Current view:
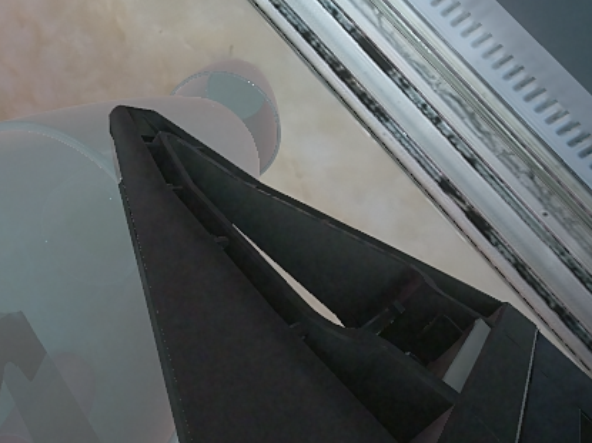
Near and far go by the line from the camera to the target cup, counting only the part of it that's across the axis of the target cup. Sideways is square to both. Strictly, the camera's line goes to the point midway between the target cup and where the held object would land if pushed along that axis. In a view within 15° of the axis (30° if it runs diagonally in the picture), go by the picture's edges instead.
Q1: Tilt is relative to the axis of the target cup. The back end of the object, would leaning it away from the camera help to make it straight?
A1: Yes

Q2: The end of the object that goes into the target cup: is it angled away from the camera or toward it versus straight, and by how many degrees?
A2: Away from the camera, 2°

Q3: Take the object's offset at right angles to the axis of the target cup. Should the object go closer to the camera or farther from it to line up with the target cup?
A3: Farther

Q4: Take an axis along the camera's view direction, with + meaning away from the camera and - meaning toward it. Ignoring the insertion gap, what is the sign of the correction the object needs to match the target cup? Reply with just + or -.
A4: +

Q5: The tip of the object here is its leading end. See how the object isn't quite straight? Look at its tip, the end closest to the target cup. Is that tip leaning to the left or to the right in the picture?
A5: Right

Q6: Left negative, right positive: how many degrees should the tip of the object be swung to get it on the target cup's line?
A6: -10°
